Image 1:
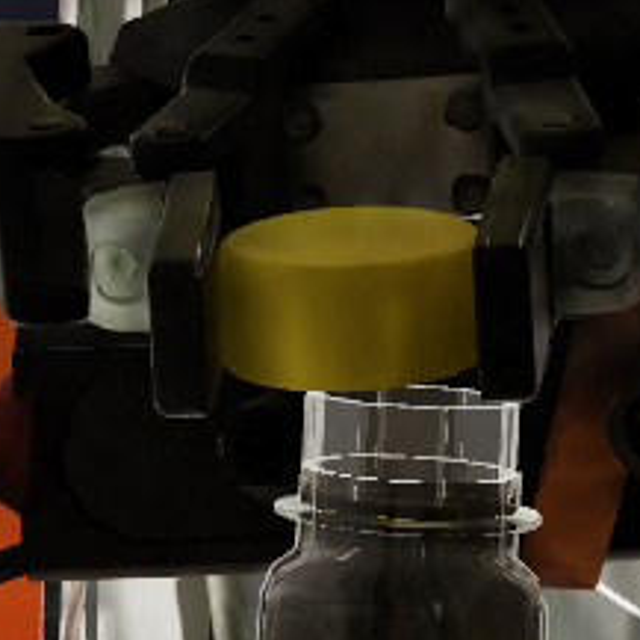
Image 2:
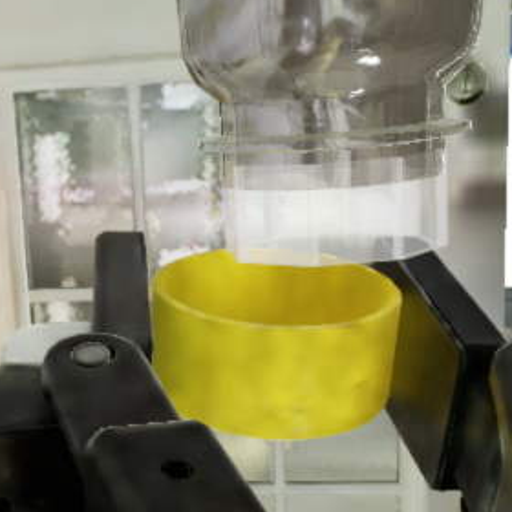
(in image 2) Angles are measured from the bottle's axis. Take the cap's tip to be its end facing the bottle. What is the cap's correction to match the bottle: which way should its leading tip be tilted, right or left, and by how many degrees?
Left, 6 degrees
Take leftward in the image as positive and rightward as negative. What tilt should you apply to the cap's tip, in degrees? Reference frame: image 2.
6°
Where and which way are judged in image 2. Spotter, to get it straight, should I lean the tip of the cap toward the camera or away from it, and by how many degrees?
Away from the camera, 9°
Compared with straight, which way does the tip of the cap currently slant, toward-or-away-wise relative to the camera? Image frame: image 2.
Toward the camera
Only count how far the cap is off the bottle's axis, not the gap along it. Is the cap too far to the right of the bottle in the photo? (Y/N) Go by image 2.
N
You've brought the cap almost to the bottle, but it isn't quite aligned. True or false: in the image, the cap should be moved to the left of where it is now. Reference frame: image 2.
False
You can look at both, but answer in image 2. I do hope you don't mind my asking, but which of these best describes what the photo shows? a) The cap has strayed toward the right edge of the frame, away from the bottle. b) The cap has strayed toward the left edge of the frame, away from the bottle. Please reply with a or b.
b
